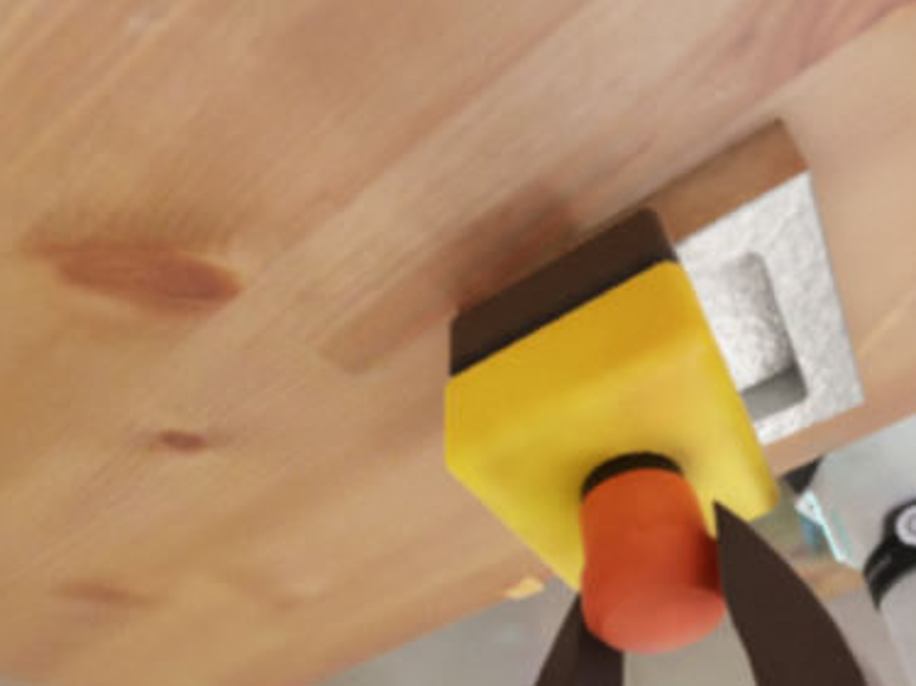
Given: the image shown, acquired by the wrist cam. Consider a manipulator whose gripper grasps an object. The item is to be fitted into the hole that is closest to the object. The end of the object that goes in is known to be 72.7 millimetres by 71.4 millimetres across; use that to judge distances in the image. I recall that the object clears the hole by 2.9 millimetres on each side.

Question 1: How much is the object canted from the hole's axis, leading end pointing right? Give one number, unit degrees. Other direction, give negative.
-1

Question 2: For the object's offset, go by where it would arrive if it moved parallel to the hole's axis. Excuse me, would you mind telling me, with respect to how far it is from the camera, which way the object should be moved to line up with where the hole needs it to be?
Farther from the camera

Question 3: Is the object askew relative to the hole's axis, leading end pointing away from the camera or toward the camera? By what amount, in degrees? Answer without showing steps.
away, 4 deg

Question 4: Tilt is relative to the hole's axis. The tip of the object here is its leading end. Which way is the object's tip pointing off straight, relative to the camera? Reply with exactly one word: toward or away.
away

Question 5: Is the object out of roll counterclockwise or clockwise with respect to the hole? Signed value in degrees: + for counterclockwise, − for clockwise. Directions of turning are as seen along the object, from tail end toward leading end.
-1

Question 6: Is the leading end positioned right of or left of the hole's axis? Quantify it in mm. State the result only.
left, 28.4 mm

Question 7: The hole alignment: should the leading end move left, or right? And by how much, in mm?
right, 28.4 mm
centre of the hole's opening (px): [689, 379]
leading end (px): [599, 347]
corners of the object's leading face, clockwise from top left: [444, 317], [650, 198], [730, 373], [562, 453]
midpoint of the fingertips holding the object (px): [656, 558]
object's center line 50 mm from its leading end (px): [619, 453]
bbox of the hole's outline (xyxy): [545, 245, 812, 473]
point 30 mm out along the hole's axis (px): [706, 438]
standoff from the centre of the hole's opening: 6.4 mm
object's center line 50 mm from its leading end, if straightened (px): [620, 461]
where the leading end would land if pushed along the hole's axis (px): [596, 335]
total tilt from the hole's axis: 4 deg
